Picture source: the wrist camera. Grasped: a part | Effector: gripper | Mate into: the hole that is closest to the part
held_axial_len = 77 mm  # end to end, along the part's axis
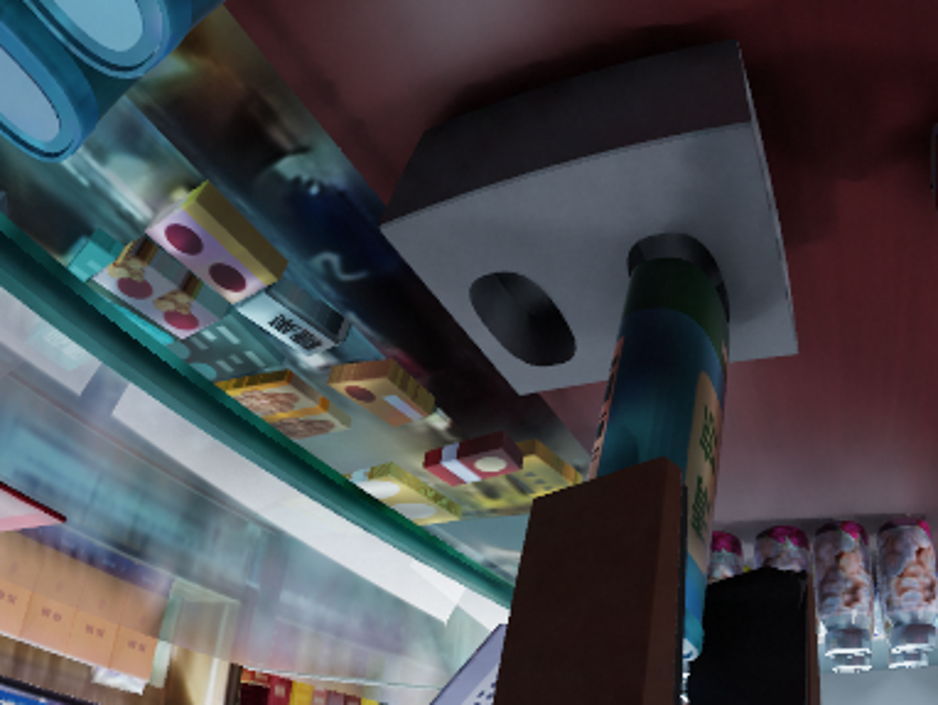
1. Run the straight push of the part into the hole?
No. Tilt the part's back end 6 degrees to the right, pivoting on its leading end. Then slide it straight in.
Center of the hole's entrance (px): (680, 292)
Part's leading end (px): (681, 316)
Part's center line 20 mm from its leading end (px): (672, 383)
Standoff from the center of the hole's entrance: 7.8 mm
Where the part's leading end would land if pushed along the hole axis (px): (681, 293)
